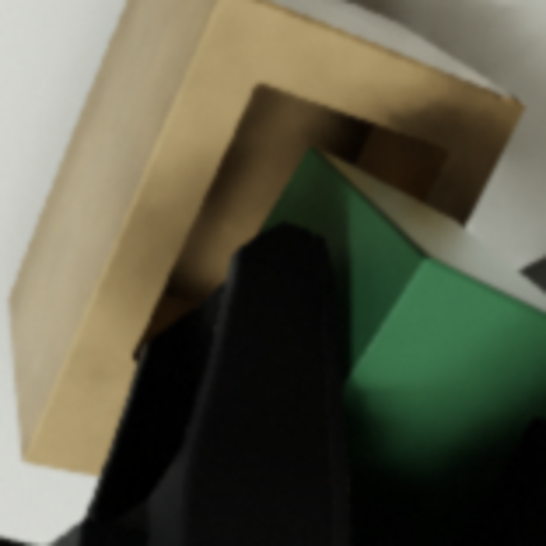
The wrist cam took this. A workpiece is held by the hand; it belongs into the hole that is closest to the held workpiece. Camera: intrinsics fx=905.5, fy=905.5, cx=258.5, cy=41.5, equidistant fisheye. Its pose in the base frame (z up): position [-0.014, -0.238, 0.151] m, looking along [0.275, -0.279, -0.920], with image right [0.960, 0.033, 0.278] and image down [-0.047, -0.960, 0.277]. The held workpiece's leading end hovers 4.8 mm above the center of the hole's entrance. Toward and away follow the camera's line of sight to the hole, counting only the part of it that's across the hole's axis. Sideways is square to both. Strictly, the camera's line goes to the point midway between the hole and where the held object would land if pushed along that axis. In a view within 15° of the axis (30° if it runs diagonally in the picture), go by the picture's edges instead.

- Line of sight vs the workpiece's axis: 31°

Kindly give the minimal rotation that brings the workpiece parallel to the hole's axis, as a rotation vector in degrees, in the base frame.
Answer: [6, 3, 0]
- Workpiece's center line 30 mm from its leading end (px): (394, 417)

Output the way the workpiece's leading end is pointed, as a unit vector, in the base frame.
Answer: [0.04, -0.11, -0.99]
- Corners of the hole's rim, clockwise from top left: (257, 81), (450, 150), (319, 398), (130, 360)
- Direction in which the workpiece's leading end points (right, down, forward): [-0.24, -0.17, 0.96]
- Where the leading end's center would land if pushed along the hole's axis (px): (302, 284)
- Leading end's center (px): (313, 301)
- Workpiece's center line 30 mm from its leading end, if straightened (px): (402, 439)

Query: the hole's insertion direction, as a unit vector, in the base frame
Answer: [0.00, 0.00, -1.00]

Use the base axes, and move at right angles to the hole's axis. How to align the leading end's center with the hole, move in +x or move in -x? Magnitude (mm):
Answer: -x, 1.9 mm

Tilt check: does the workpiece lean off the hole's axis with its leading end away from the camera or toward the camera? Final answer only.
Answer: Away

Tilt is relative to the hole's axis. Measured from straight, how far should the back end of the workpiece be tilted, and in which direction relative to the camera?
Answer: 7°, away from the camera
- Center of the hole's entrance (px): (291, 258)

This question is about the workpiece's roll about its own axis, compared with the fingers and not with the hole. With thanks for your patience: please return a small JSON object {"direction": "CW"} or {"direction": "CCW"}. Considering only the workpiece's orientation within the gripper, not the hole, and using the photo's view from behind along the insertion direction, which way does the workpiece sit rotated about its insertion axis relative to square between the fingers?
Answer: {"direction": "CW"}

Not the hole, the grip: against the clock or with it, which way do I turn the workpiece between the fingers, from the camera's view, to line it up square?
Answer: against

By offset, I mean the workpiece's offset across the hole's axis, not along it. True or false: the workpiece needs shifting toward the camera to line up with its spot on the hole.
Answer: True

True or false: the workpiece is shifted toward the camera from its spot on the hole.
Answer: False

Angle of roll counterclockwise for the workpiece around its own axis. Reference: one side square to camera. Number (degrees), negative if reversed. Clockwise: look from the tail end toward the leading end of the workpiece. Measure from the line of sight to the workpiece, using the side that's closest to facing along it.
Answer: +28

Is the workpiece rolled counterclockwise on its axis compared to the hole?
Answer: No
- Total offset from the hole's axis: 4.9 mm
